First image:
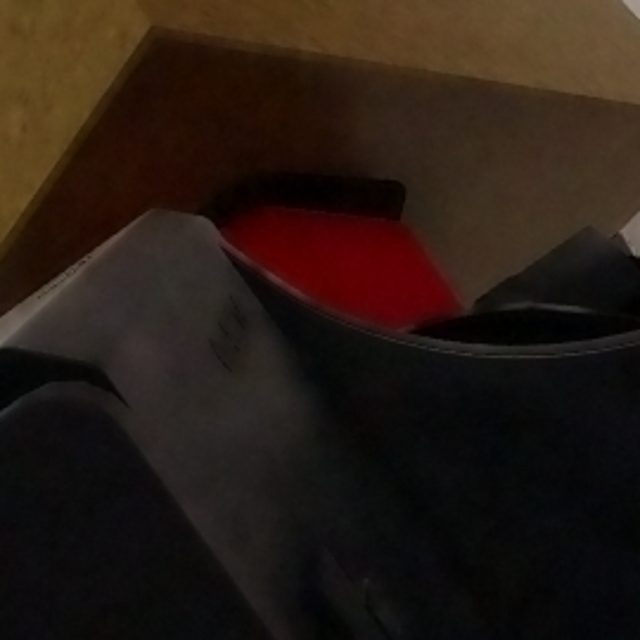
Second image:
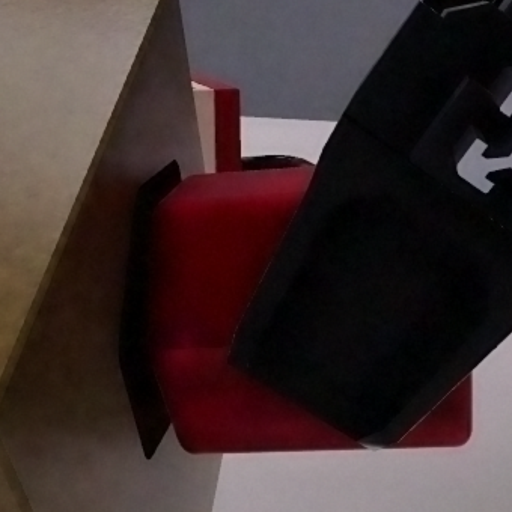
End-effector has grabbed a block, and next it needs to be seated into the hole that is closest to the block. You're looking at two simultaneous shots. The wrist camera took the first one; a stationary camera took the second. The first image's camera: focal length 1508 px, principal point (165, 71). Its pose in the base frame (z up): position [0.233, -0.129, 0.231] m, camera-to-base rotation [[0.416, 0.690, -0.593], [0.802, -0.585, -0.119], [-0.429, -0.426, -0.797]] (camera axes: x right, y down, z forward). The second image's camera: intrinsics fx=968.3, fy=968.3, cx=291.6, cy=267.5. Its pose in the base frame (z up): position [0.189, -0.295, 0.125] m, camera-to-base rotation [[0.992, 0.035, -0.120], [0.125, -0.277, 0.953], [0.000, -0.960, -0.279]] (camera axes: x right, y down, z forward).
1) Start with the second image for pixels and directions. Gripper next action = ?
Swing the block's tail end 5.0 deg toward the bottom of the picture, pivoting on its leading end. Then guide it straight in.
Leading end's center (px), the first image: (247, 323)
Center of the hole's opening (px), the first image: (238, 298)
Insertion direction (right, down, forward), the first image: [-0.42, -0.69, 0.59]
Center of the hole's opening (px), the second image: (163, 305)
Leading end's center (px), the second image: (181, 311)
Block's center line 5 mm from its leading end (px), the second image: (213, 309)
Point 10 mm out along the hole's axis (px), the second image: (227, 307)
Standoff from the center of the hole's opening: 2.9 mm
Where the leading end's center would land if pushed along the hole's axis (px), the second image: (162, 310)
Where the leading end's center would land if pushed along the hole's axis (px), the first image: (236, 302)
